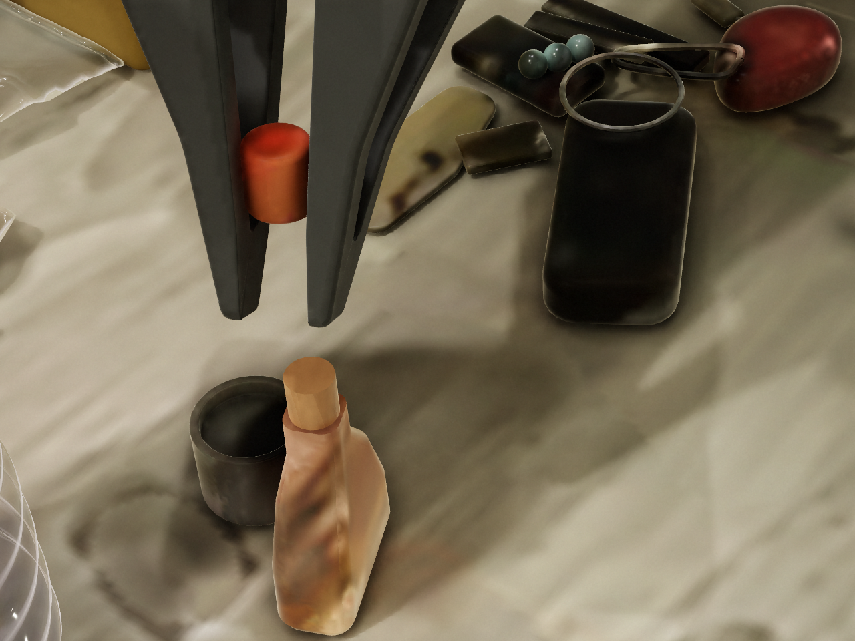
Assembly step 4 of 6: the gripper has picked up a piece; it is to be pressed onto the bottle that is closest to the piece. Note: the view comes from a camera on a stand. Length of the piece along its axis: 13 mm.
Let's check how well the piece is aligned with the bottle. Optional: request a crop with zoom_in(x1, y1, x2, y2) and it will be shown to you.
zoom_in(130, 10, 580, 460)
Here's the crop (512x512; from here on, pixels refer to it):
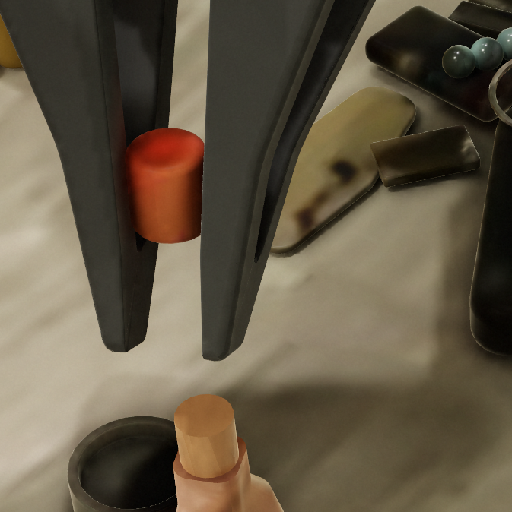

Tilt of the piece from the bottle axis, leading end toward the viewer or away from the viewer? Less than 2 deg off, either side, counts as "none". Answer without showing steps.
Toward

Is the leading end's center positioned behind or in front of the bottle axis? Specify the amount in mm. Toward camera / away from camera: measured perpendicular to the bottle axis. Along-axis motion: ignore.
9 mm behind

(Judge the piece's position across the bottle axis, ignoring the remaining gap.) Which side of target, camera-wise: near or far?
Far.

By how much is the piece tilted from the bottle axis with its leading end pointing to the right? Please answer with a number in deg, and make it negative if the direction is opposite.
-1.3
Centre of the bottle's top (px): [203, 415]
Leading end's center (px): [173, 221]
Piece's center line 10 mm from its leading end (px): [167, 166]
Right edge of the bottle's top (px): [233, 411]
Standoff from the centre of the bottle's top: 32 mm
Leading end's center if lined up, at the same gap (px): [182, 263]
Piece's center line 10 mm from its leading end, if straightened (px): [166, 169]
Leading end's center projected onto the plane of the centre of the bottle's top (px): [195, 373]
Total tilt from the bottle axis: 4.2 deg
